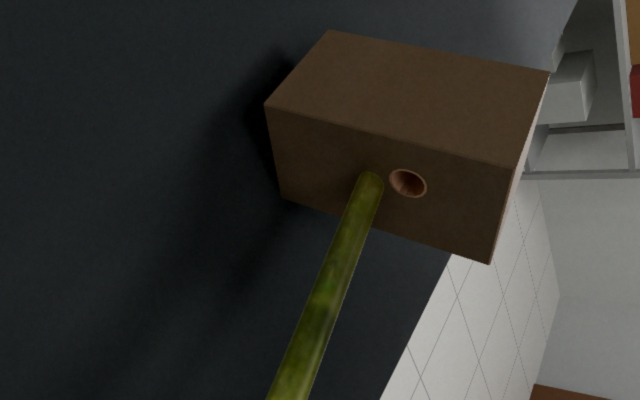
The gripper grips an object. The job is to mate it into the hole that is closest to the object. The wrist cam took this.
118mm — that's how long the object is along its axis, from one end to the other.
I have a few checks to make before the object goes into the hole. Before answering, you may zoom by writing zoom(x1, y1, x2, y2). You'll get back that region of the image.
zoom(280, 120, 460, 300)
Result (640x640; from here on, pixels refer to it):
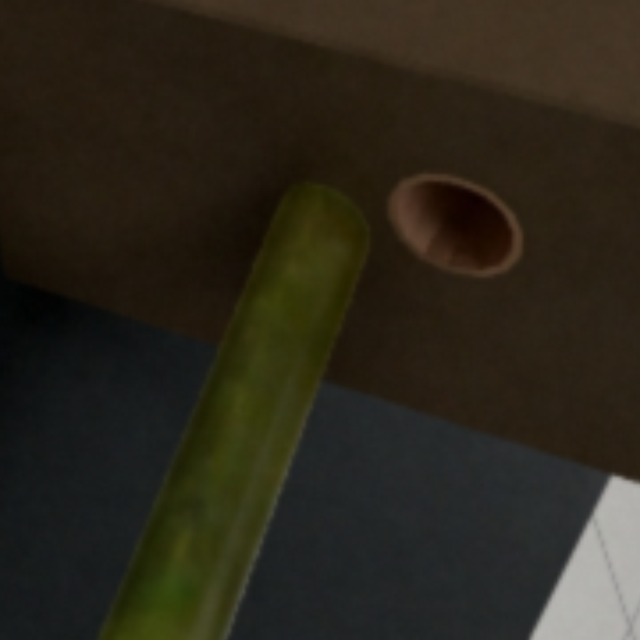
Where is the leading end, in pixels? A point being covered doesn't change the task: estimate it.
(328, 215)
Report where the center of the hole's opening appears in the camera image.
(454, 226)
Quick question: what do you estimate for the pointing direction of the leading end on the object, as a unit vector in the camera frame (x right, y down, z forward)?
[0.36, -0.69, 0.63]
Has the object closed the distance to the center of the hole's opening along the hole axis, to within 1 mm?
yes
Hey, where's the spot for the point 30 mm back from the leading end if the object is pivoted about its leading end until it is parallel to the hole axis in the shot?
(147, 525)
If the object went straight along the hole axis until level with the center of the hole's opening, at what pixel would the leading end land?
(331, 210)
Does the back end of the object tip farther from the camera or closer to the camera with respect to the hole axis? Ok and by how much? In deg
closer, 3°
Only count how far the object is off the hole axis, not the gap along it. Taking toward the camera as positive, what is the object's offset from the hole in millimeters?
-5.0 mm
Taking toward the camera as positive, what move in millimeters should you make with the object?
5.0 mm
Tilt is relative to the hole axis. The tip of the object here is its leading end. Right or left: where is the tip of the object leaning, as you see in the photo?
left
